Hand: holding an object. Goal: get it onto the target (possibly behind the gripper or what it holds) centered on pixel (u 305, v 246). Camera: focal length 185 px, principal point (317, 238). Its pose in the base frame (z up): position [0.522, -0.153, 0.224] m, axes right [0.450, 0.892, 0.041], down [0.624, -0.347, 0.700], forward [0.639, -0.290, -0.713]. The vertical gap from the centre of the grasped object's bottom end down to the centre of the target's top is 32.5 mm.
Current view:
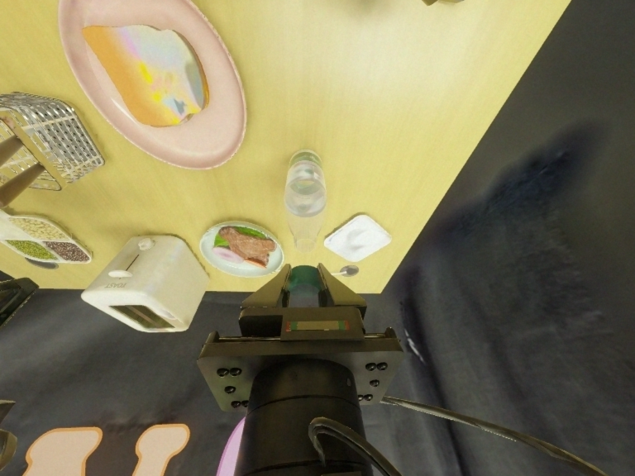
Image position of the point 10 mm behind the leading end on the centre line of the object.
(304, 282)
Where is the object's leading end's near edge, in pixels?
(304, 264)
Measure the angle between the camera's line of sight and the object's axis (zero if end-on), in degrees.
59
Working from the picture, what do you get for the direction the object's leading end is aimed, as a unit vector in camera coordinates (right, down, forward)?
[-0.02, -0.75, 0.66]
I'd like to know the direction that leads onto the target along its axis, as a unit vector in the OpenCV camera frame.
[-0.04, -0.70, 0.71]
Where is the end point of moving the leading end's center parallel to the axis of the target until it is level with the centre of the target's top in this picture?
(305, 249)
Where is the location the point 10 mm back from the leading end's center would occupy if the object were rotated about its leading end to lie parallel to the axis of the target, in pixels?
(304, 282)
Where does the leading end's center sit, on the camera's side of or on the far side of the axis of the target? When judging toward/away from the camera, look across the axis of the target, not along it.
far side
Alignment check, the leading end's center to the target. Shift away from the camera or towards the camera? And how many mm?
5.4 mm towards
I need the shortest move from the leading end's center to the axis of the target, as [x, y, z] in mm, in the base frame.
[-4.6, 2.9, 0.0]
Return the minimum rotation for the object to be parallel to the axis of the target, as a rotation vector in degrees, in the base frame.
[-3, -3, 0]
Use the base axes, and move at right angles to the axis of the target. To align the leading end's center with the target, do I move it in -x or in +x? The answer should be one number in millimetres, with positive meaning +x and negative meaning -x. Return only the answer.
-4.6
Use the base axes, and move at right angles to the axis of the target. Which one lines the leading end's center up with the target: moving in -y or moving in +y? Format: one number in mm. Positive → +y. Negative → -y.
+2.9
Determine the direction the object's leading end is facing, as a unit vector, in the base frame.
[-0.05, 0.05, -1.00]
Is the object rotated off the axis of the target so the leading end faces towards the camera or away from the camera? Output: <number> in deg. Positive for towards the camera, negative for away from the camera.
+4
